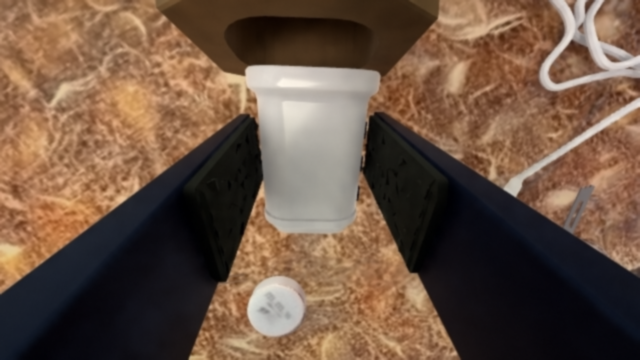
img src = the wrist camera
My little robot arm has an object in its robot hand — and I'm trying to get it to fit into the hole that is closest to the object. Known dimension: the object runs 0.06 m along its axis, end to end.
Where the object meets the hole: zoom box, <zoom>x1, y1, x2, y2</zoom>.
<zoom>160, 0, 520, 360</zoom>
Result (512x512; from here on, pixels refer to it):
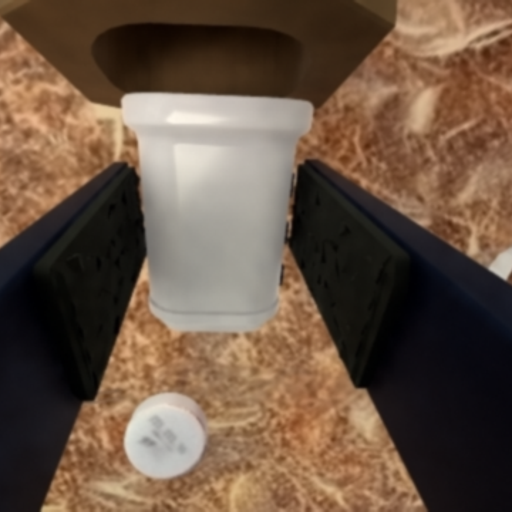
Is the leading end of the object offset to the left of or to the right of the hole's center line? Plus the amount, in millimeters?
Right, 3.5 mm
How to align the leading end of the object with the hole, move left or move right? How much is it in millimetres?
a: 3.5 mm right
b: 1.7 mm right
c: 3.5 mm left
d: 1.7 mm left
c
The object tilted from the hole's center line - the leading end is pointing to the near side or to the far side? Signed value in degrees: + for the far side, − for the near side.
-16
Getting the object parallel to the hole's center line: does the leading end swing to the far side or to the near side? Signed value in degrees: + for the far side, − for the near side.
16
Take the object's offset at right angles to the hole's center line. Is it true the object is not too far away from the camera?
No
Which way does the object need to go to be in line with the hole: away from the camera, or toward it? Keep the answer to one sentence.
It needs to go toward the camera.
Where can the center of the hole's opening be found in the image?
(204, 75)
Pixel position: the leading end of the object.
(218, 101)
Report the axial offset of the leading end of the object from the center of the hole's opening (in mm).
5.0 mm
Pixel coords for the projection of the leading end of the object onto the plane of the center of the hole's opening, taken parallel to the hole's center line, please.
(218, 79)
